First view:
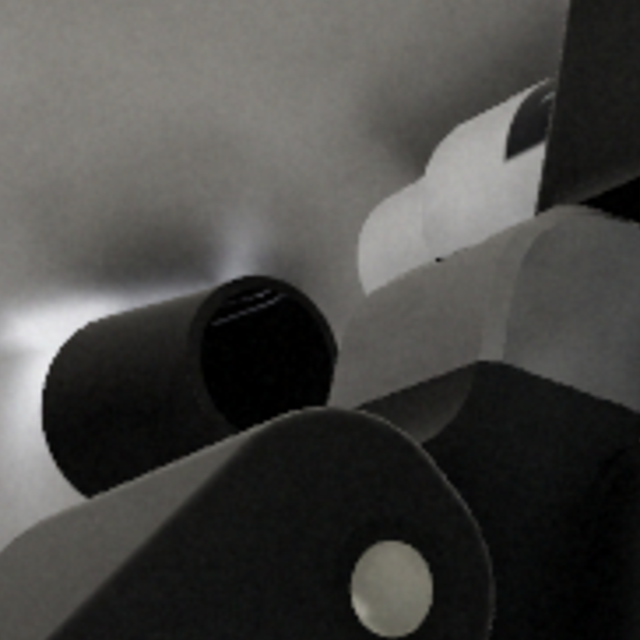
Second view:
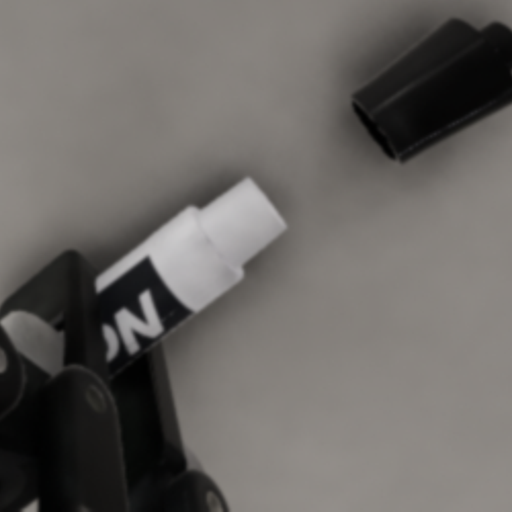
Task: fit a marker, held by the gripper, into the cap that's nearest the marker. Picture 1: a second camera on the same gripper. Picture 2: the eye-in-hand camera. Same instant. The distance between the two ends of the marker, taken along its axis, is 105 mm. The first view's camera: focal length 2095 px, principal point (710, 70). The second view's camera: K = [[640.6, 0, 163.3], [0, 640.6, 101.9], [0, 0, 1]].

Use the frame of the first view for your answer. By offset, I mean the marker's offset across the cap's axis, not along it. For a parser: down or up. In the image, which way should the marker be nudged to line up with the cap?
down
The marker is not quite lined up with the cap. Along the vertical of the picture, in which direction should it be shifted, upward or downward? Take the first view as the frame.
Downward
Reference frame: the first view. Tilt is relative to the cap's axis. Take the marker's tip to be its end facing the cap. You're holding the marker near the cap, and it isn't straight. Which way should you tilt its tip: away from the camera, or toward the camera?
toward
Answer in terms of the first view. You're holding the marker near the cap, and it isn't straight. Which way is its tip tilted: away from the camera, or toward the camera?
away
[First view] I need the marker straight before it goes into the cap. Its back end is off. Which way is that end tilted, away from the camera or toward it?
Toward the camera.
